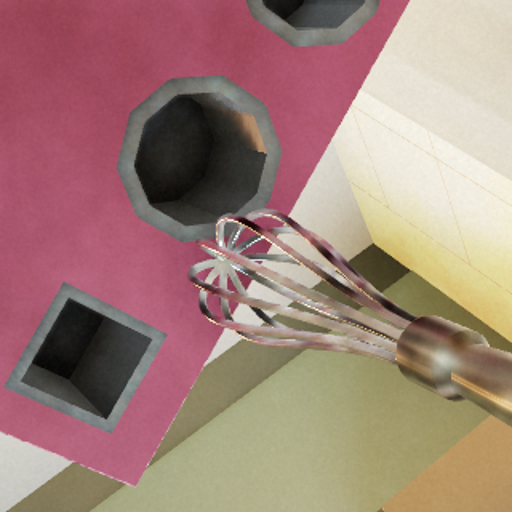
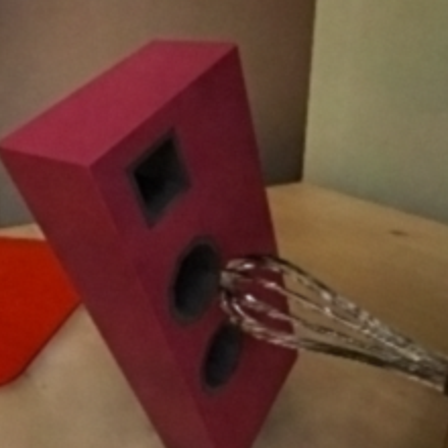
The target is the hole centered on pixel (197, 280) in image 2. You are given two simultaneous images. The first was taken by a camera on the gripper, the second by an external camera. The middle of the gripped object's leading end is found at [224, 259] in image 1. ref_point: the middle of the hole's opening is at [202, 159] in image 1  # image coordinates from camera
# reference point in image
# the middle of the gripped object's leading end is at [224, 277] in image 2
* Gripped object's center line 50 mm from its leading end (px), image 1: [399, 337]
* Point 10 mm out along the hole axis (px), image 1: [223, 166]
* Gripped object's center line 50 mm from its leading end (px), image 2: [423, 363]
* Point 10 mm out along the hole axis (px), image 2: [225, 289]
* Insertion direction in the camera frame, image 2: [-0.85, -0.17, 0.49]
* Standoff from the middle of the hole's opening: 15.7 mm
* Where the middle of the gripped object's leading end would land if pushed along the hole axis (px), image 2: [175, 262]
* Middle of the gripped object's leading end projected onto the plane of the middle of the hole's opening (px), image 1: [191, 242]

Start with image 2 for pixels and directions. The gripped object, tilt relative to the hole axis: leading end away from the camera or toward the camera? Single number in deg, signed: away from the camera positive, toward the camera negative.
2

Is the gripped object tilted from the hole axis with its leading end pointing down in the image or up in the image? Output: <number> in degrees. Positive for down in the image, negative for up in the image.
-5

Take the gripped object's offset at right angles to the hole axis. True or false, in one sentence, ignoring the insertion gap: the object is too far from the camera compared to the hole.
False, it is not too far from the camera.

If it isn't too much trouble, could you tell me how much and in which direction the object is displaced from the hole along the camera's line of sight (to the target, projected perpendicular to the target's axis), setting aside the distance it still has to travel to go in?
13.4 mm toward the camera
